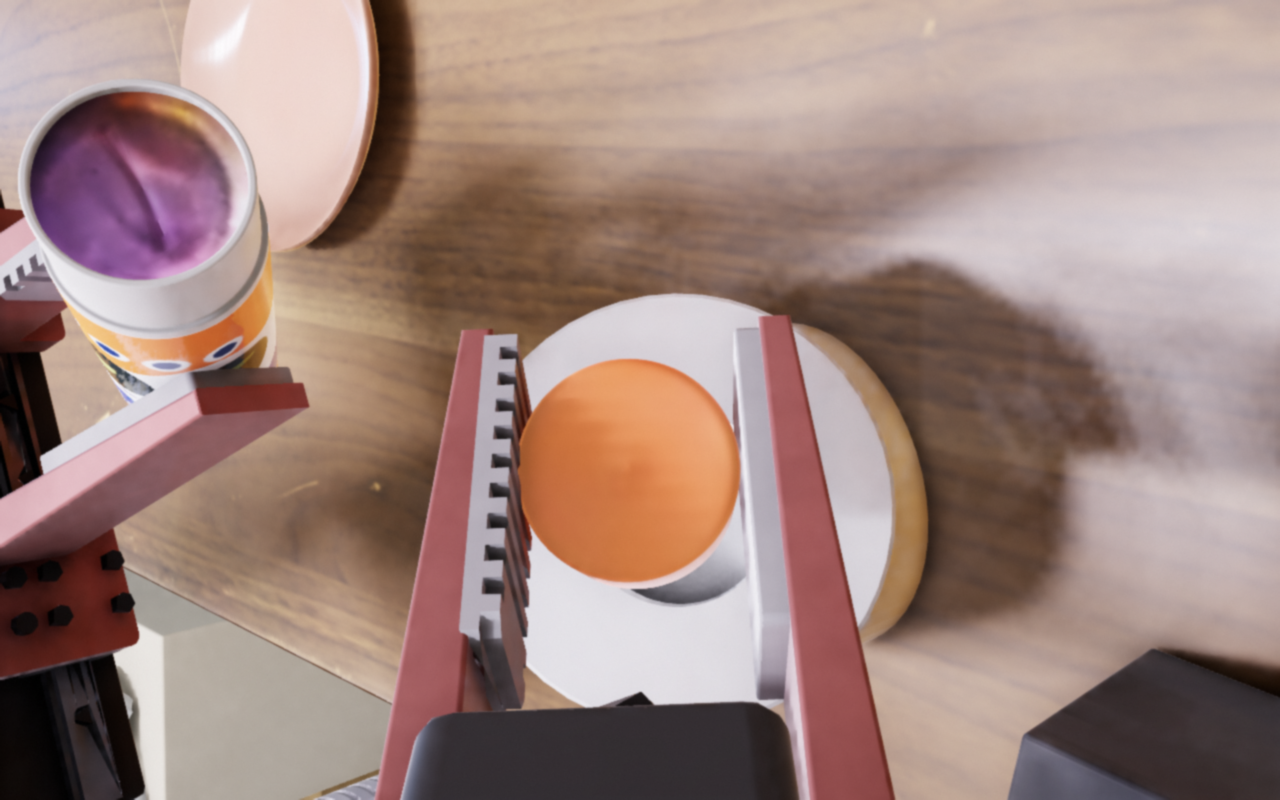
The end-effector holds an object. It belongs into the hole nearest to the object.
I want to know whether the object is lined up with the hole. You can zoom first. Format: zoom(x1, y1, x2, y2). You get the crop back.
zoom(420, 250, 830, 660)
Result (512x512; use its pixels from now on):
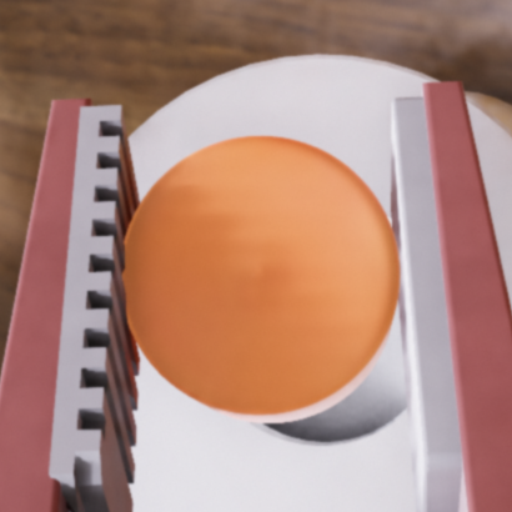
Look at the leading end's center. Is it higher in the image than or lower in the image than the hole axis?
higher
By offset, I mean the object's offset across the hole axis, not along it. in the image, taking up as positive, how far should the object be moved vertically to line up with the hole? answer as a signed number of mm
-1 mm
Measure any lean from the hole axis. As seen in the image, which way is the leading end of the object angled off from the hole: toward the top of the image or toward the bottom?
bottom
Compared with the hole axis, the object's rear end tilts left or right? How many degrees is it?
right, 2 degrees
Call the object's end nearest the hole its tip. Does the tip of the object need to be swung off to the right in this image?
Yes.
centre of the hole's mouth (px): (320, 319)
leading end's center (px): (269, 297)
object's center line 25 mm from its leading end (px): (258, 271)
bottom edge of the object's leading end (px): (269, 423)
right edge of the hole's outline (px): (445, 319)
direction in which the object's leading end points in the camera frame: [0.04, 0.17, 0.98]
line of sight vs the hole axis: 3 degrees
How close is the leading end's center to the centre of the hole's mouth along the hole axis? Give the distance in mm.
Hard to tell from nearly end-on: roughly 18 to 38 mm. A look from the side would settle it.
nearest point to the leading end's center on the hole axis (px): (310, 308)
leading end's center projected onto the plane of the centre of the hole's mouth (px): (284, 310)
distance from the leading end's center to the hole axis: 5 mm
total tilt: 3 degrees
